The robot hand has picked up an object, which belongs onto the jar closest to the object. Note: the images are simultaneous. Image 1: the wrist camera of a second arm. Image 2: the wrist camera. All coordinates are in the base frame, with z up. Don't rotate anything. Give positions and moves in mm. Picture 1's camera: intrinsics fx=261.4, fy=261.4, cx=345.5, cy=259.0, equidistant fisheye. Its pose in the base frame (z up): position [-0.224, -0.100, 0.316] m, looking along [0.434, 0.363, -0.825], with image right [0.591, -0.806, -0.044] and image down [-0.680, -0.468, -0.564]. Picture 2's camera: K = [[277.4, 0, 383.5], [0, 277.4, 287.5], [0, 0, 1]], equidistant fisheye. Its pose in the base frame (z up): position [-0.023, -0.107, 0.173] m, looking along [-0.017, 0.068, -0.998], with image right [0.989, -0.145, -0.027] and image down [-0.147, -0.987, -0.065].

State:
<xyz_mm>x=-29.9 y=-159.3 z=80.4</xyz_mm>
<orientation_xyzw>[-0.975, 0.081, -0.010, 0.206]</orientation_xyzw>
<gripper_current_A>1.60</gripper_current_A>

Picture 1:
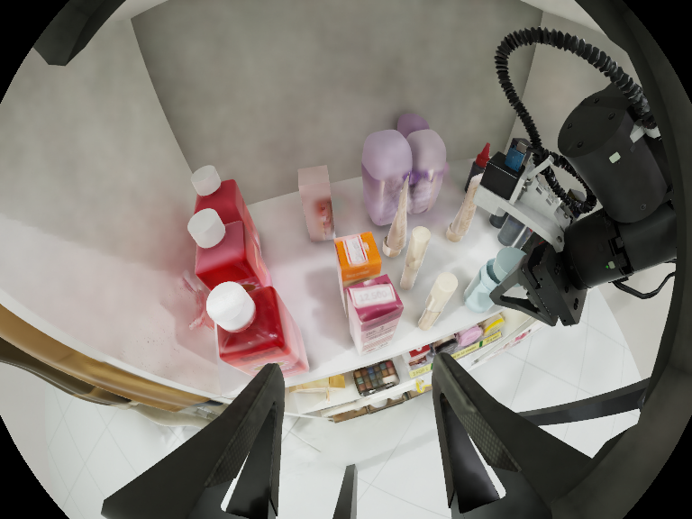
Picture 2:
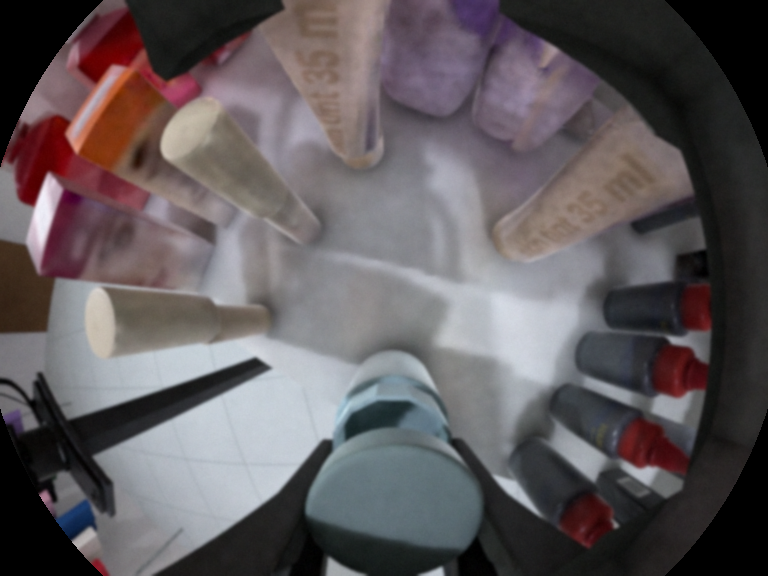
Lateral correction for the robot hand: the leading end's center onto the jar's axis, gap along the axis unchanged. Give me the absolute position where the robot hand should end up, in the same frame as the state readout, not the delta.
x=-29.1 y=-149.5 z=80.4

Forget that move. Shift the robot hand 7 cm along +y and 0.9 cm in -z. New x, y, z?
x=-29.9 y=-89.3 z=71.4
